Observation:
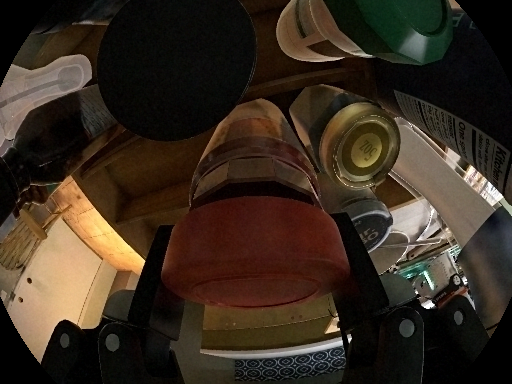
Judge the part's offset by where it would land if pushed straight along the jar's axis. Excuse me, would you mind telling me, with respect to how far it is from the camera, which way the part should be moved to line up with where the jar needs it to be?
Nearer the camera
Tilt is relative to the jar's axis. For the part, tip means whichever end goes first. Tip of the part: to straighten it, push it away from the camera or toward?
Away
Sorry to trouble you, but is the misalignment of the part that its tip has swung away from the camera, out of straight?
No
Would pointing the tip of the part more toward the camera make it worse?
Yes
